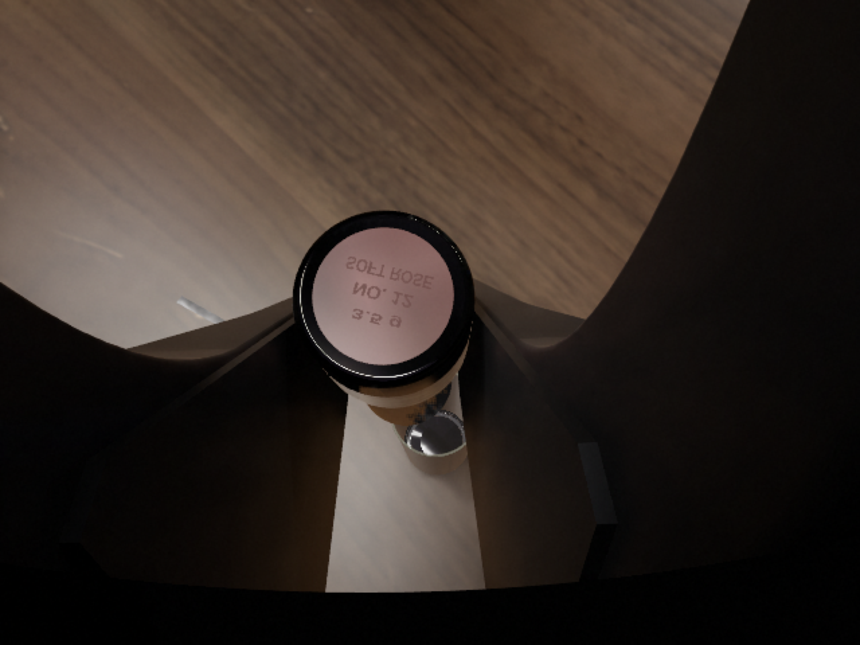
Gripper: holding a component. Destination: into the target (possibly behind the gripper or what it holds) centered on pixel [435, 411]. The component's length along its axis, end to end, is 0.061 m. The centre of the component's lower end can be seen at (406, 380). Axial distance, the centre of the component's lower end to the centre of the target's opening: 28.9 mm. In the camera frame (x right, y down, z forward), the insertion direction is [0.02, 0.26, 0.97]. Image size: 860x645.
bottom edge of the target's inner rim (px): (435, 454)
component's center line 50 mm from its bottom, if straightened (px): (386, 297)
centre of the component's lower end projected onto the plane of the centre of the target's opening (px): (412, 406)
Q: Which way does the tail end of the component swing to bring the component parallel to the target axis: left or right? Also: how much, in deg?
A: 0°
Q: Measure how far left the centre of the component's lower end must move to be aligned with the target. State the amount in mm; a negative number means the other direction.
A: -5
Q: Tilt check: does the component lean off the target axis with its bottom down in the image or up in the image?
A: up
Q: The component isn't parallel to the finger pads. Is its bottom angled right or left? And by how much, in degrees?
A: 0°
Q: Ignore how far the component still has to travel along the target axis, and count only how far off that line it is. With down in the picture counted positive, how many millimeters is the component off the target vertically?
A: -1 mm
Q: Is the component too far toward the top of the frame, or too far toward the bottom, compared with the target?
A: Too far toward the top
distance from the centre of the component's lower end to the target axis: 5 mm
